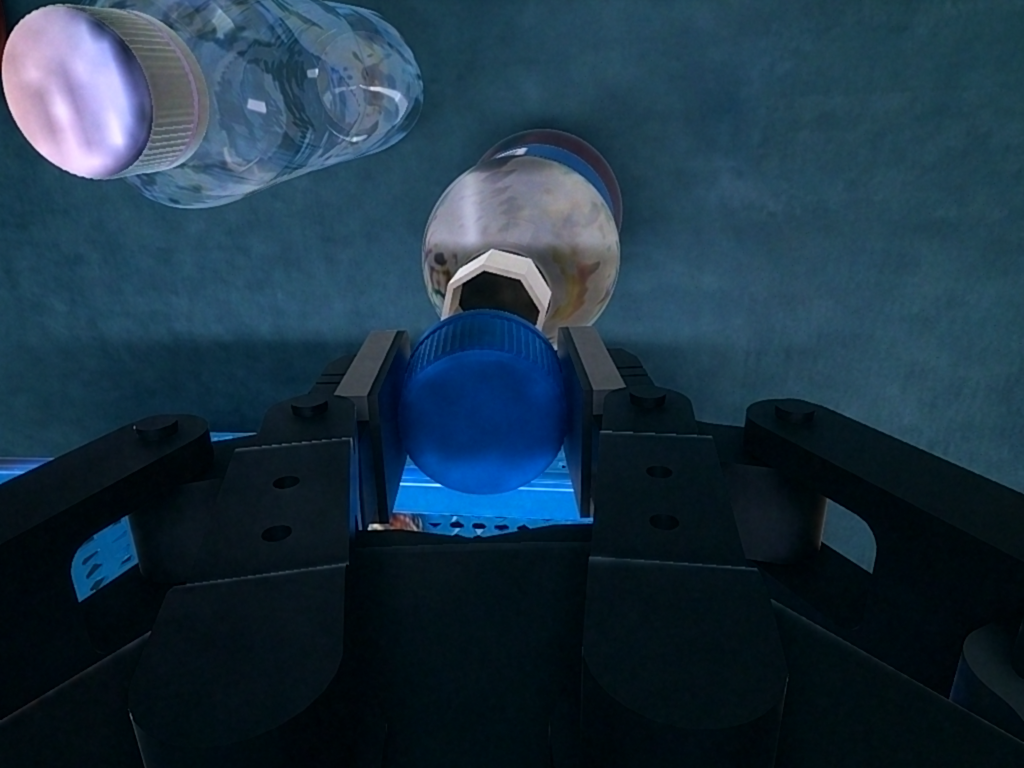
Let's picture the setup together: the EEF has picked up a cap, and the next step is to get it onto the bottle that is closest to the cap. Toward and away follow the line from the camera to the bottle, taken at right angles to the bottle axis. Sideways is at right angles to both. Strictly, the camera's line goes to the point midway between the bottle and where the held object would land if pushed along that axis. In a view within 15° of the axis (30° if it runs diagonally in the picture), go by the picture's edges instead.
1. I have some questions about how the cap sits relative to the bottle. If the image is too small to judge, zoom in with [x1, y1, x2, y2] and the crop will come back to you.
[330, 220, 670, 560]
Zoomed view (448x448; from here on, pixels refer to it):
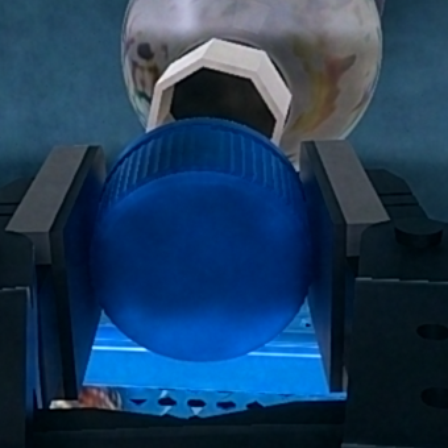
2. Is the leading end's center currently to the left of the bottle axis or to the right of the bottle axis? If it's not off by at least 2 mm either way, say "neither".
Right
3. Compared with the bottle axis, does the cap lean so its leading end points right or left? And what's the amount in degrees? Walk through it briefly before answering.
Leading end at (203, 214)
10 mm back along its center line: (202, 245)
If it were straight, that would be at (192, 243)
The difference has a component of 10.4 px right
At about 7.22 px/mm, that's 10.4 / 7.22 = 1.4 mm
Its rear end leans asin(1.4 / 10) = 8° that way, so its leading end points left
So: Left, 8°
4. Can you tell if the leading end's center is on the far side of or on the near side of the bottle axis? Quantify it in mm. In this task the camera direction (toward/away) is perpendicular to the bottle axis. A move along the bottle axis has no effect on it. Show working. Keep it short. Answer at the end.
Leading end at (203, 214), bottle at (214, 127)
Gap along the axis ≈ 30.3 mm
Pushed straight on, it lands at (230, 147)
Its miss has a component of 11.4 px to the far side
Scale that way ≈ 5.3 px/mm
Offset = 11.4 / 5.3 = 2.2 mm
So: Far side, 2.2 mm
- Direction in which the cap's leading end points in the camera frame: [-0.02, -0.43, 0.90]
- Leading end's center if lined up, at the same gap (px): (184, 191)
